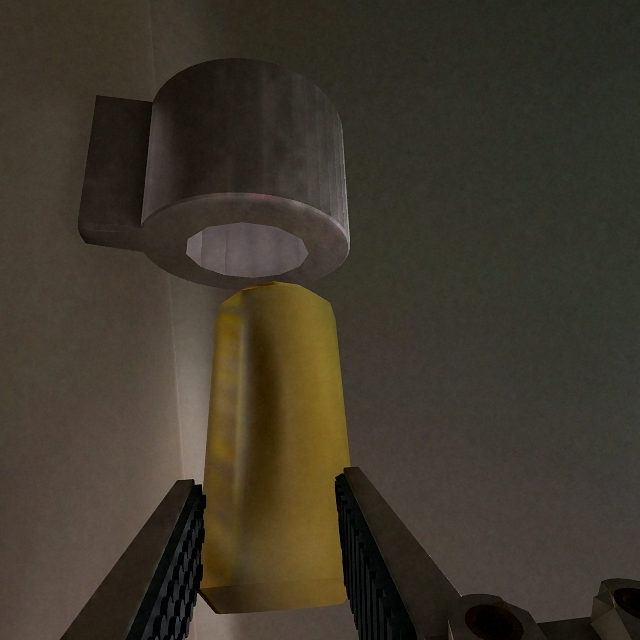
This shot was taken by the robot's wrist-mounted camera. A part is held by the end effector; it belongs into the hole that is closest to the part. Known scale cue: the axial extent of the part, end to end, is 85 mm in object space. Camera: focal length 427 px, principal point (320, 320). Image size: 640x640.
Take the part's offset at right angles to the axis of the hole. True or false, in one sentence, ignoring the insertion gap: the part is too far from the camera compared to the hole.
True, it is too far from the camera.
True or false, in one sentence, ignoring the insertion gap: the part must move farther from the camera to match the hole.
False, it must not move farther from the camera.
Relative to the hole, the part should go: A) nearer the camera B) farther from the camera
A
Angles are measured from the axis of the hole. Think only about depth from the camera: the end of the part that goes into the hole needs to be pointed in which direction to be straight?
Toward the camera
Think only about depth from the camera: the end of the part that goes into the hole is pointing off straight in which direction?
Away from the camera
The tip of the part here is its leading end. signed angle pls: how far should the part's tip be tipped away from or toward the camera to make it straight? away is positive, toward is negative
-14.8°
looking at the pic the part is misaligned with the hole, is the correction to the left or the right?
to the left
